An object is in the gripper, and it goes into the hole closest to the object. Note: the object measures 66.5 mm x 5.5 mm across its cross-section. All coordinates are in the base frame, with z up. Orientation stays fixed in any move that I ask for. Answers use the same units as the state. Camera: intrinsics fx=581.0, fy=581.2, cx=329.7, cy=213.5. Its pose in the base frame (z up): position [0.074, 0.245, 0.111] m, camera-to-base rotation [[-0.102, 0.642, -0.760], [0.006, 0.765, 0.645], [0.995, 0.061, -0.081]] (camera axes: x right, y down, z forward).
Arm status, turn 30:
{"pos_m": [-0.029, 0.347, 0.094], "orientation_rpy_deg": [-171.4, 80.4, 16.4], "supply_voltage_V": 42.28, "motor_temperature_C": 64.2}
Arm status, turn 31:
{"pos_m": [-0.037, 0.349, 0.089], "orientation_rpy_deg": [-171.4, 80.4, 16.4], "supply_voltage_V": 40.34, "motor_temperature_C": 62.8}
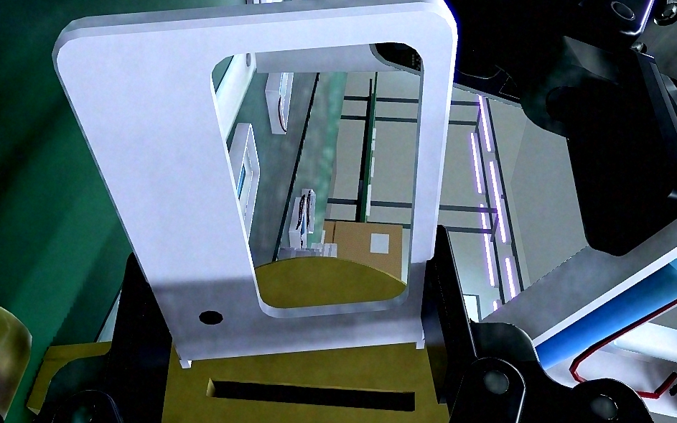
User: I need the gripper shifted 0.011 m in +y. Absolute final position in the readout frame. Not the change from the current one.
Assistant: [-0.037, 0.360, 0.089]
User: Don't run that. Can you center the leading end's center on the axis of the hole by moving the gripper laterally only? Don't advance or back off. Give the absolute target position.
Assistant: [-0.037, 0.349, 0.089]
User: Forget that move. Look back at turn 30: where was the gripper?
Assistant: [-0.029, 0.347, 0.094]
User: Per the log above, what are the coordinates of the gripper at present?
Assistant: [-0.037, 0.349, 0.089]
